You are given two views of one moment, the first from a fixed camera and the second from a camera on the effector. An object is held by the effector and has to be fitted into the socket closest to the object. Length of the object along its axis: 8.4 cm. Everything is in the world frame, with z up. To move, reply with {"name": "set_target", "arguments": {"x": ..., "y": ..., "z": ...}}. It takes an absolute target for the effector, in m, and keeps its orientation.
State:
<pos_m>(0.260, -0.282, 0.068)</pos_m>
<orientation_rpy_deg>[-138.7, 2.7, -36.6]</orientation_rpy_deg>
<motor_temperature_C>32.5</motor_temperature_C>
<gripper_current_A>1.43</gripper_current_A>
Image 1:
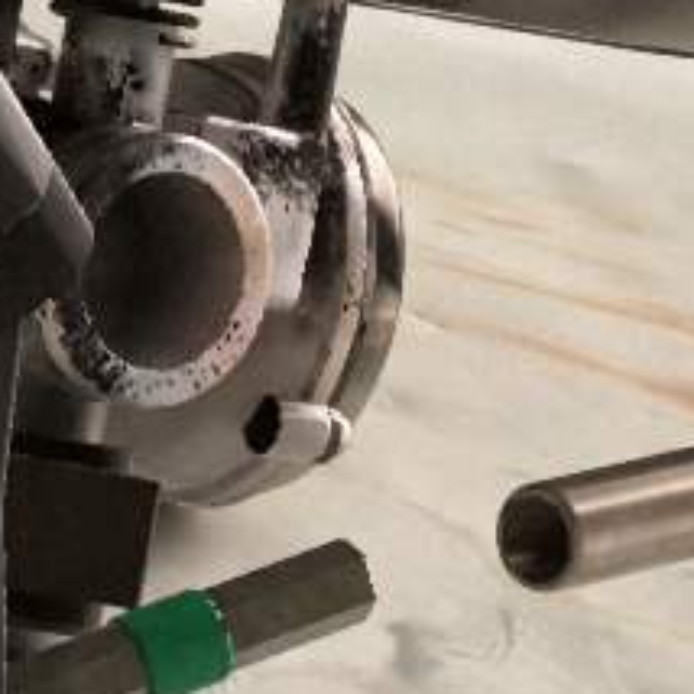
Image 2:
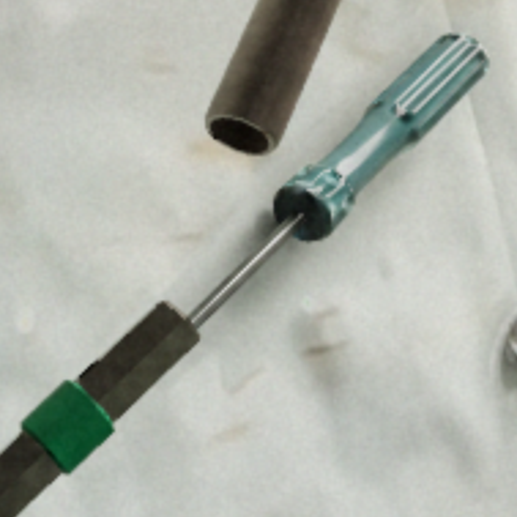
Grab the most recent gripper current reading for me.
1.43 A

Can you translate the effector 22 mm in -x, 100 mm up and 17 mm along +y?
{"name": "set_target", "arguments": {"x": 0.238, "y": -0.265, "z": 0.168}}
